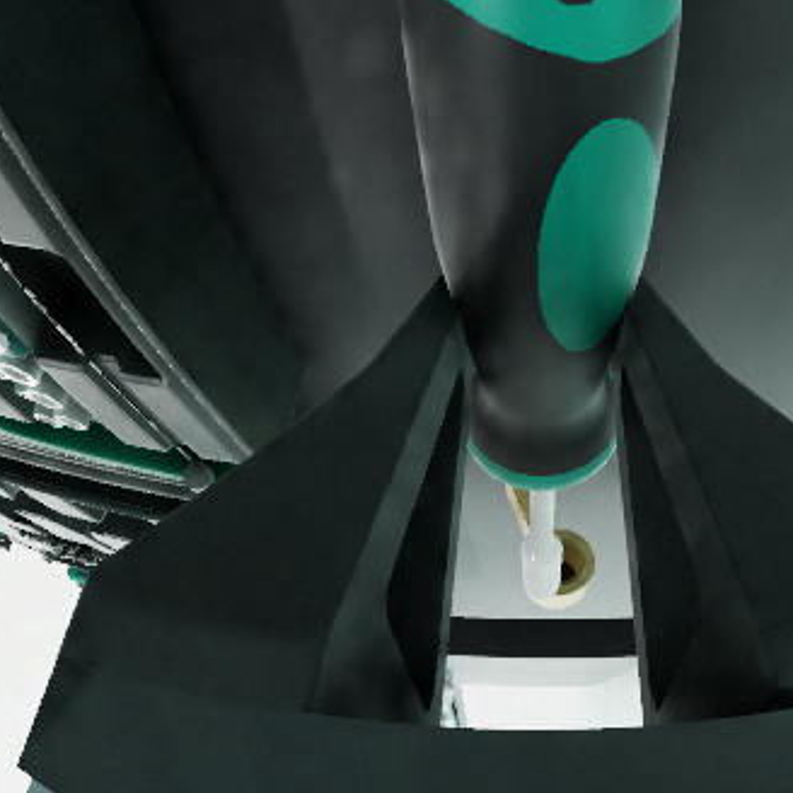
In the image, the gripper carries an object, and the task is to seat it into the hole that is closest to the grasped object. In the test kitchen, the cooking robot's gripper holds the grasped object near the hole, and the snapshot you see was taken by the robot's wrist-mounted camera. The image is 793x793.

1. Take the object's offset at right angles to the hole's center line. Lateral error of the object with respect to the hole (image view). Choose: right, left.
Left

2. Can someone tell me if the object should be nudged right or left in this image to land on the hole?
It should be nudged right.

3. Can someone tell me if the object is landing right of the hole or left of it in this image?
It's landing left of it.

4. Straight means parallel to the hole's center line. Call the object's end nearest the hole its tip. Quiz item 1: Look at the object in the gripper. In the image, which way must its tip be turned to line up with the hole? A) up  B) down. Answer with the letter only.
A

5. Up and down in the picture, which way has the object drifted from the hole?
Down
